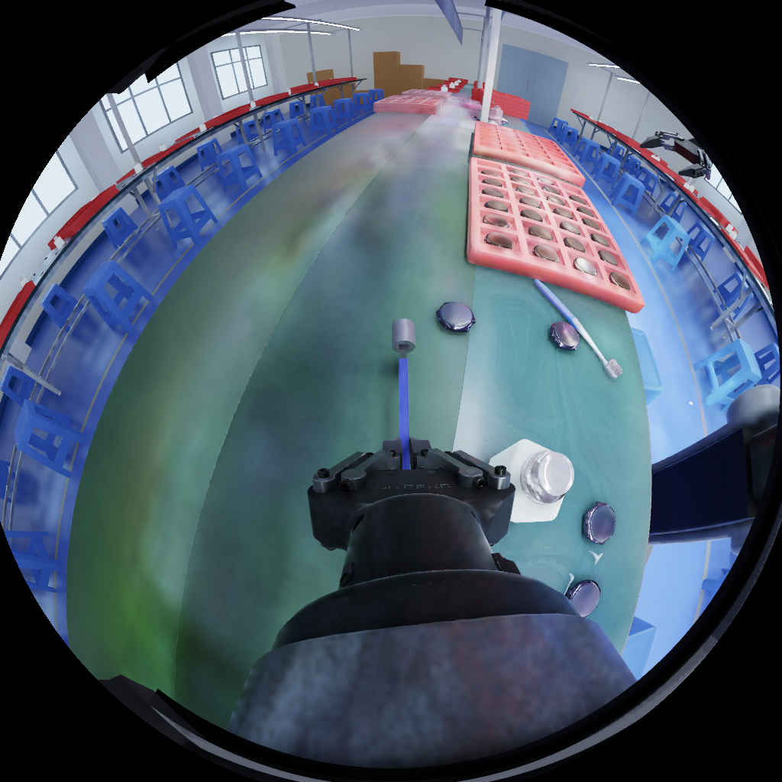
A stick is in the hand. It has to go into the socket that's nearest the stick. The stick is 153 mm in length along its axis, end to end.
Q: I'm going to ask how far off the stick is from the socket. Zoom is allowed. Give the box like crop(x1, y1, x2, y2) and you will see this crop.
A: crop(360, 310, 460, 410)
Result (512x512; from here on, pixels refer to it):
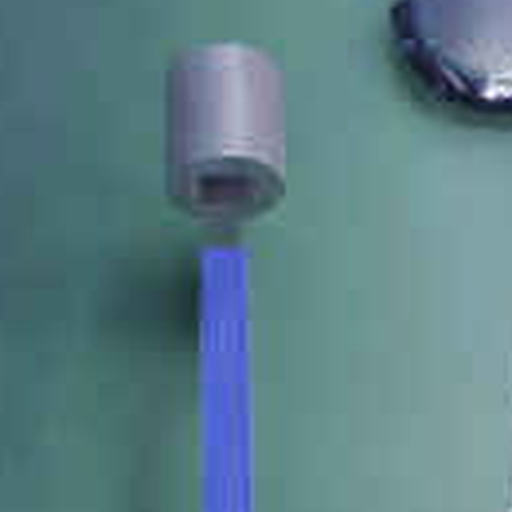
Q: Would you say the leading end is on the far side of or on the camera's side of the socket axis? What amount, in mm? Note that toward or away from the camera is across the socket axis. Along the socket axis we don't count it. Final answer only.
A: 0.4 mm to the camera's side
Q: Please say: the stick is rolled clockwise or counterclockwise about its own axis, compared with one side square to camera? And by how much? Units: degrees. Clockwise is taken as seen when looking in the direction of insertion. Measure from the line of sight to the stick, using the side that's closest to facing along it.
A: Hard to tell from this view: probably between 16° clockwise and 21° counterclockwise. A closer look or another angle would help.
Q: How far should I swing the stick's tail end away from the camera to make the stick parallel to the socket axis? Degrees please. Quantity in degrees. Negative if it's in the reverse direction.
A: 0
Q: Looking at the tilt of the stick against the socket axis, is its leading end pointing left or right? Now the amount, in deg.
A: 0°
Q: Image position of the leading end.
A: (222, 248)
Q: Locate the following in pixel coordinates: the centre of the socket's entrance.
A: (225, 189)
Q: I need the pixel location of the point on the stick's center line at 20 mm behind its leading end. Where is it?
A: (224, 347)
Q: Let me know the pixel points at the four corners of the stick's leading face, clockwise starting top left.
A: (199, 248), (245, 245), (246, 249), (200, 251)
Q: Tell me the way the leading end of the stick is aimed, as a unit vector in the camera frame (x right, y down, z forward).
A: [0.00, -0.91, 0.42]
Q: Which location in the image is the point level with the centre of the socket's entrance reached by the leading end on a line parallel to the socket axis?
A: (221, 188)
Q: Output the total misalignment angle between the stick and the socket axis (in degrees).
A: 0
